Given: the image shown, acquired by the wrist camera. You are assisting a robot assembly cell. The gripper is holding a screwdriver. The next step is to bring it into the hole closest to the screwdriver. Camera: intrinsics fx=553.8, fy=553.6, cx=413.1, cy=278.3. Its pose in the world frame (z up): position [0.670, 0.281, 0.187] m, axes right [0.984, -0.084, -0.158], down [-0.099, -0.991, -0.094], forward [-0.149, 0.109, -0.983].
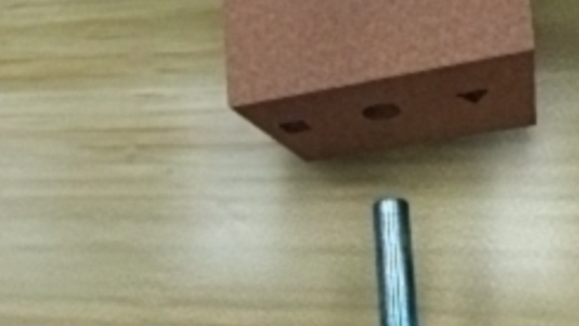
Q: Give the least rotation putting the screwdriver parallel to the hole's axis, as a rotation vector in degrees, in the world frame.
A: [5, 0, 0]
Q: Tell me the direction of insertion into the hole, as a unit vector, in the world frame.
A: [0.00, 1.00, 0.00]
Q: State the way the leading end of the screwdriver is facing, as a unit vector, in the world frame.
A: [-0.01, 1.00, -0.09]
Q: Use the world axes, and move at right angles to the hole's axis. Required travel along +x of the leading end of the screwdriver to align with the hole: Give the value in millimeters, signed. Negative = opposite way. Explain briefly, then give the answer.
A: Move right ≈ -0.4 mm, along [0.98, 0.00, -0.18]
Move farther from the camera ≈ 3.1 mm, along [-0.18, 0.00, -0.98]
x: -0.4 × 0.98 + 3.1 × -0.18 = -1.0 mm
Answer: -1.0
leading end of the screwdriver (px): [390, 203]
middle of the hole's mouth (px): [381, 112]
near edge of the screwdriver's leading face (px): [389, 197]
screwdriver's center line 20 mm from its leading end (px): [395, 273]
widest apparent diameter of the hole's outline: 39 px
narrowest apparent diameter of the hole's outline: 16 px
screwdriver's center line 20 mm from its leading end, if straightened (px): [396, 274]
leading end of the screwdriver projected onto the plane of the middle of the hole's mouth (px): [382, 107]
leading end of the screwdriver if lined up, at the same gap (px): [389, 206]
